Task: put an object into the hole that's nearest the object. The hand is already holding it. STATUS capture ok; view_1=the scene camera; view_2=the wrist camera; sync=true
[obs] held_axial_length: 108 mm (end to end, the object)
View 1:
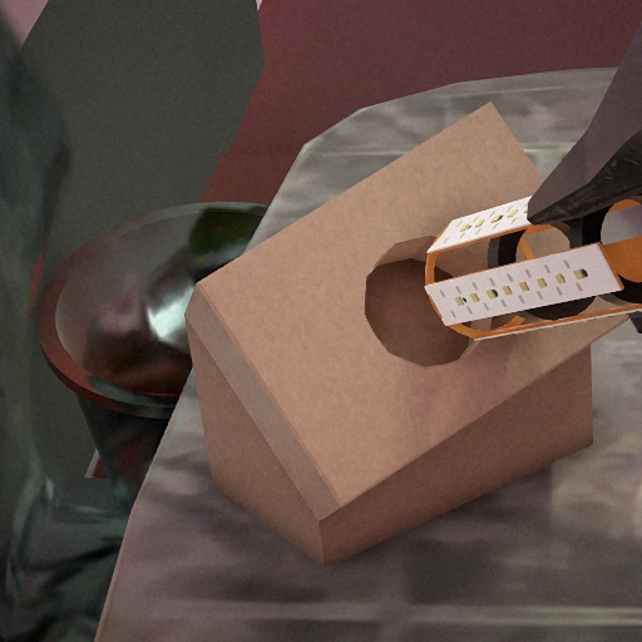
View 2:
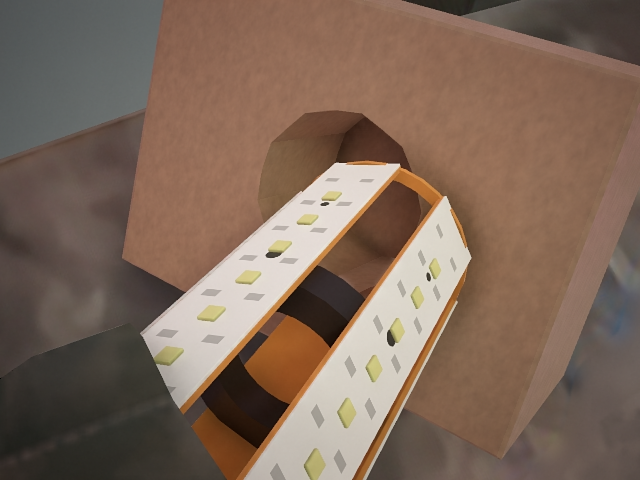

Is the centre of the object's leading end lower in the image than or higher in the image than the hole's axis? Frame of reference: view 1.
higher

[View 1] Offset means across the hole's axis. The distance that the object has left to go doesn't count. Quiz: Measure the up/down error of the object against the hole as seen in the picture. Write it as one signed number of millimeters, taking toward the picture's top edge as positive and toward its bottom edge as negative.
+6.4 mm

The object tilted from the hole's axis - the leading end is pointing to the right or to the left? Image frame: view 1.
left

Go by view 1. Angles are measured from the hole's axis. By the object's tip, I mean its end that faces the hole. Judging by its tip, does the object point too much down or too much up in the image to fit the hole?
up

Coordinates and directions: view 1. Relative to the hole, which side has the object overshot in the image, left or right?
Right

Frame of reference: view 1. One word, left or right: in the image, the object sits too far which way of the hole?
right
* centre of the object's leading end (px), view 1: [481, 277]
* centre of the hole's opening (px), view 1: [429, 300]
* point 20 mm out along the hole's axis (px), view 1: [440, 289]
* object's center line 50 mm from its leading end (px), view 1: [556, 259]
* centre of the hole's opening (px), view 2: [334, 202]
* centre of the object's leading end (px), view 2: [376, 248]
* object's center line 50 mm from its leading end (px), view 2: [269, 384]
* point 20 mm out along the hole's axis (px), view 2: [285, 216]
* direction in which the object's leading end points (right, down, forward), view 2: [0.40, -0.42, 0.81]
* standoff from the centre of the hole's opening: 0.0078 m
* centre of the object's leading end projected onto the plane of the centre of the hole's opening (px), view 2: [392, 241]
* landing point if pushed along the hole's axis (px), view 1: [476, 282]

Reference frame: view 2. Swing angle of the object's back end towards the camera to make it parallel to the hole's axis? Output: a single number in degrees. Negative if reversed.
-1
